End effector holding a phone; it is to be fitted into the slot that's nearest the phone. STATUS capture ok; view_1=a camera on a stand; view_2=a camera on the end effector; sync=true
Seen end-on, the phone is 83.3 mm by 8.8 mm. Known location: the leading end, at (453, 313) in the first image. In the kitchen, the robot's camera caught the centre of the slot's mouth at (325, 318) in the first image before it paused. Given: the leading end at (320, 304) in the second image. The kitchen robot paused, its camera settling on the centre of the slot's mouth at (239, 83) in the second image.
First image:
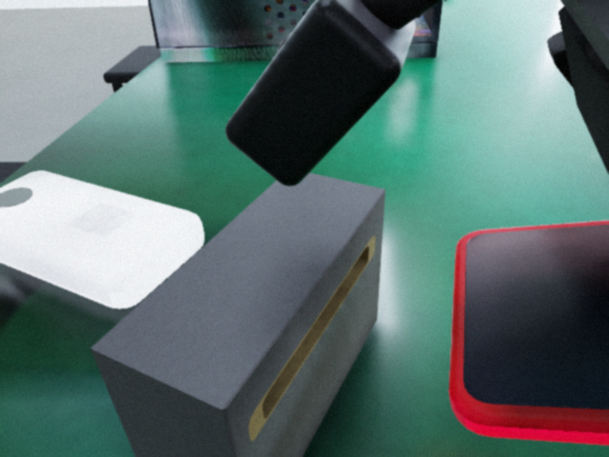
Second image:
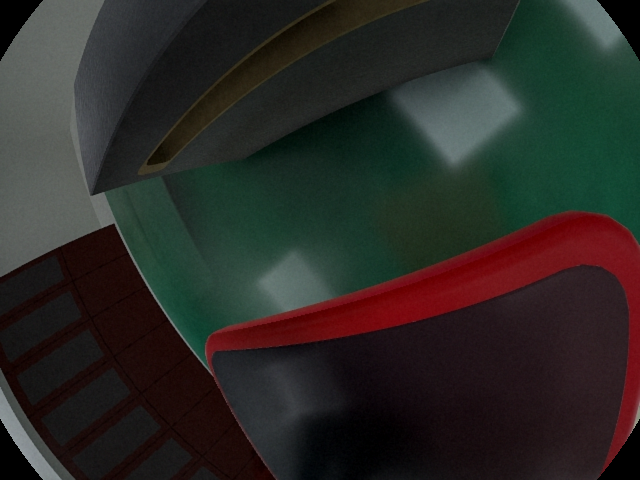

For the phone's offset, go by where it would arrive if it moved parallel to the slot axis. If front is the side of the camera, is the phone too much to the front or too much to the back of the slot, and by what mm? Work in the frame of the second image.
Too much to the front, 15 mm.

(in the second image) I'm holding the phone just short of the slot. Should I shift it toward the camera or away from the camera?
I should shift it away from the camera.

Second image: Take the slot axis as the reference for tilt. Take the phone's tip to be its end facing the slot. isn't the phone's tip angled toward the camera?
no

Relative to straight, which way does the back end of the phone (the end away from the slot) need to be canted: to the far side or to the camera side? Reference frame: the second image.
Far side

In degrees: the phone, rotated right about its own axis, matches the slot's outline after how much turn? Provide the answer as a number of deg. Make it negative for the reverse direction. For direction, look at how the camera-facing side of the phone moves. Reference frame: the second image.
+2

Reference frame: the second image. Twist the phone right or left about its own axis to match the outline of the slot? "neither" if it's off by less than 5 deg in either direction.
neither
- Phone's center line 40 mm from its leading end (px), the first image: (595, 311)
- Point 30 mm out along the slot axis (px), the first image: (407, 346)
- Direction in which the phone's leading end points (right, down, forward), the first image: [-0.92, 0.08, 0.37]
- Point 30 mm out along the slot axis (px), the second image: (288, 221)
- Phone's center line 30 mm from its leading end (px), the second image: (383, 450)
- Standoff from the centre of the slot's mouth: 41 mm
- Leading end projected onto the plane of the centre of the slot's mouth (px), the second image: (224, 44)
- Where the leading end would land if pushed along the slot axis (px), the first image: (335, 278)
